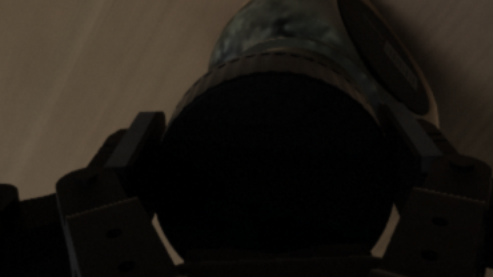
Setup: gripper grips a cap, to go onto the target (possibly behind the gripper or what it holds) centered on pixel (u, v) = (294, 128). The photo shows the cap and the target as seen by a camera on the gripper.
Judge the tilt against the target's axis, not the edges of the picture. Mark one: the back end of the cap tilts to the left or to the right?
right
